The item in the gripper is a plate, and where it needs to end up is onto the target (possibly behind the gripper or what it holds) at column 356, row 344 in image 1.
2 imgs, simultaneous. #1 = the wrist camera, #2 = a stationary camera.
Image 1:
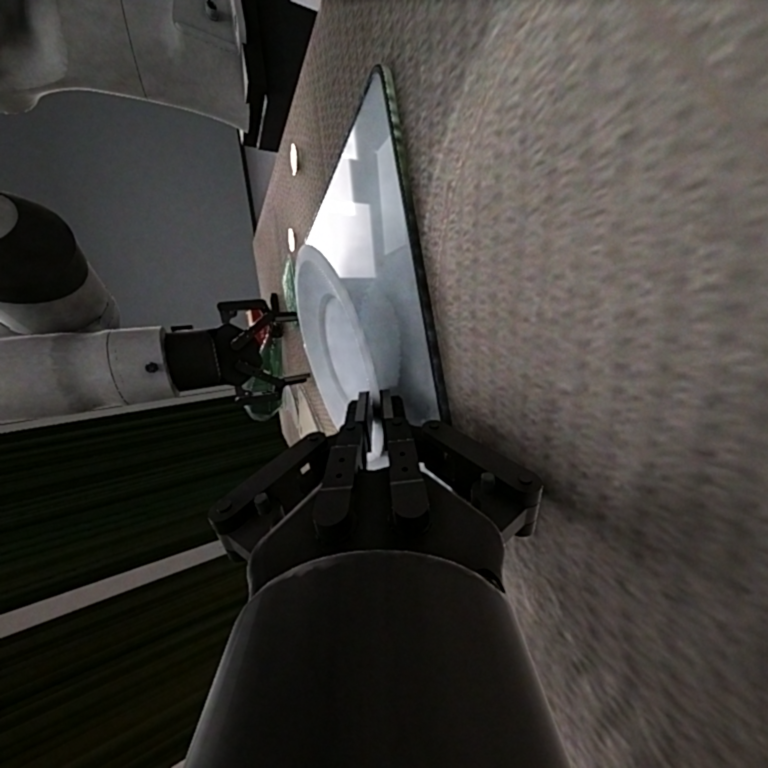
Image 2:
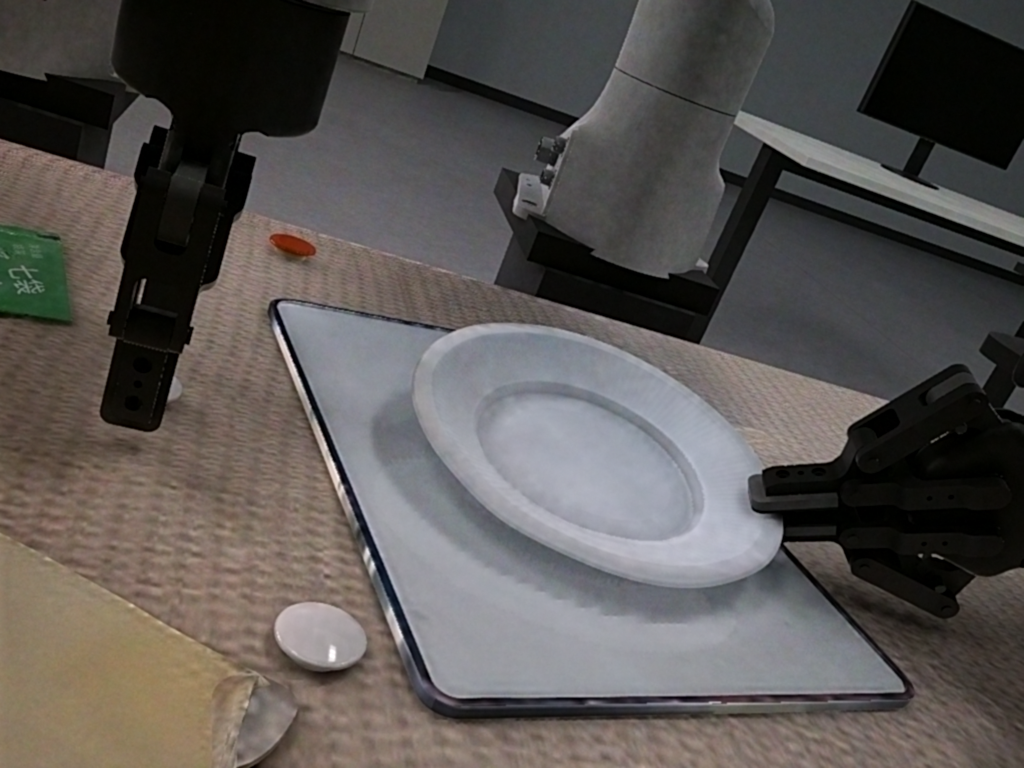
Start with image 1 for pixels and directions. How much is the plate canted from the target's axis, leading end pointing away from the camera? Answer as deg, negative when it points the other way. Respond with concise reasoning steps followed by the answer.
If it were straight, the plate would be seen about 70° from end-on
It's seen about 72° from end-on
Its rear end leans 72 - 70 = 2° away from the camera, so its leading end points towards the camera
Answer: -2
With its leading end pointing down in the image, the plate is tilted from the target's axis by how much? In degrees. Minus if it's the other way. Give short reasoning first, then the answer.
Leading end at (347, 358)
10 mm back along its center line: (336, 361)
If it were straight, that would be at (336, 360)
The difference has a component of 1.6 px down in the image
At about 1.15 px/mm, that's 1.6 / 1.15 = 1.4 mm
Its rear end leans asin(1.4 / 10) = 8° that way, so its leading end points up in the image
Answer: -8
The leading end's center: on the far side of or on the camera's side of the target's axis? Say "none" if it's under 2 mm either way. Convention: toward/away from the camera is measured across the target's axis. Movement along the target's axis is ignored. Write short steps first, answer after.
Image 1: leading end at (347, 358), target at (356, 344)
Image 2: leading end at (586, 463), target at (552, 472)
Let g be the gap along the axis, d the offset away from image 1's camera, and s the offset downward in image 1
s ≈ 11.7 mm
In image 1 it looks 10.1 mm out along the axis: 0.93 g + 0.38 d - 0.01 s = 10.1
In image 2 it looks 12.8 mm across the axis (right is positive): -0.87 d + 0.49 s = 12.8
Solving: g = 14.3 mm, d = -8.1 mm
Answer: camera's side
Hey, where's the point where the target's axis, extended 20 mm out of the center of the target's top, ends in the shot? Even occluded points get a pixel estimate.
(336, 346)
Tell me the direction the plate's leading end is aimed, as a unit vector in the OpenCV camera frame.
[0.87, -0.30, 0.39]
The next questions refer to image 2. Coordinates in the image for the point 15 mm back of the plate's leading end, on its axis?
(599, 438)
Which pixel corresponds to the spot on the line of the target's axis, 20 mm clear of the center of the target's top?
(568, 437)
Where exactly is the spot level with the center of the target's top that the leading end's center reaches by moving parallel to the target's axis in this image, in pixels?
(575, 488)
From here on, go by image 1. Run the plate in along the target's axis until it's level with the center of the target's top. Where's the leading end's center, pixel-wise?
(361, 356)
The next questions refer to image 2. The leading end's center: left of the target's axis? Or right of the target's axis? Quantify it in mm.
right, 12.9 mm
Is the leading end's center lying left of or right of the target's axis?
right
